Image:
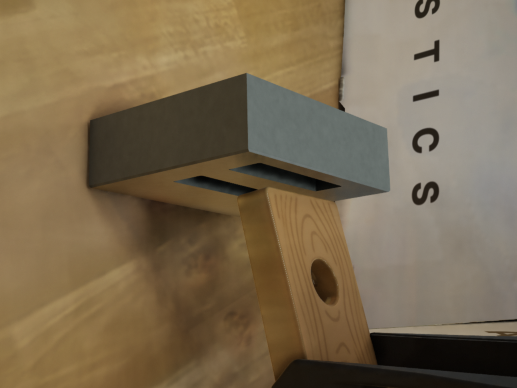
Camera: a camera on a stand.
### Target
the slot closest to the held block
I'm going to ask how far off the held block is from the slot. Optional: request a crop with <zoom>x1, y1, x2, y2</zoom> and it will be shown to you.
<zoom>150, 118, 420, 388</zoom>
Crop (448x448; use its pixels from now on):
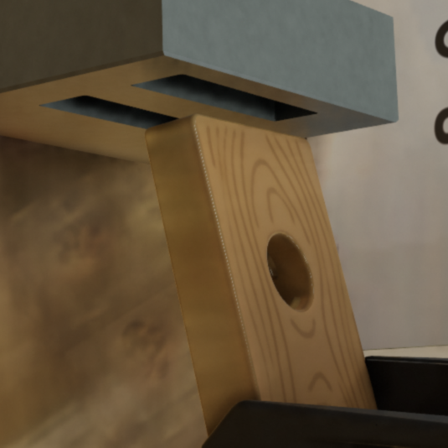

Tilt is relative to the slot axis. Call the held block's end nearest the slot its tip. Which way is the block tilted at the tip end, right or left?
Left

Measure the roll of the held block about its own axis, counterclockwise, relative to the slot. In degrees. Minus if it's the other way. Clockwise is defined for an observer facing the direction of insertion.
-4

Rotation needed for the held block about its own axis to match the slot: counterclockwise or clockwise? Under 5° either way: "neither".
neither

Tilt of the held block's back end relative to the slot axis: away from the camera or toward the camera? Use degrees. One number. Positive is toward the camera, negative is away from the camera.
+3

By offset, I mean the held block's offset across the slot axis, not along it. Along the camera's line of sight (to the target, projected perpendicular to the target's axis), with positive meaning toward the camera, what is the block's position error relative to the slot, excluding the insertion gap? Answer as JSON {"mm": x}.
{"mm": -5.8}

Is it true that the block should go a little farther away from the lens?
No

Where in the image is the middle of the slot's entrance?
[230, 99]

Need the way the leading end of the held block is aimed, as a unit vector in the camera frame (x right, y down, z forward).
[-0.20, -0.94, 0.26]

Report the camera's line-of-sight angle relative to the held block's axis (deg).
75°

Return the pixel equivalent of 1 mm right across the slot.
5.7

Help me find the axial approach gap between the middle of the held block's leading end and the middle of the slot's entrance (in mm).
4.0 mm

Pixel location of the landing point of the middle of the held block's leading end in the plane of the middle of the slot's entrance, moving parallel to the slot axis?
[230, 106]
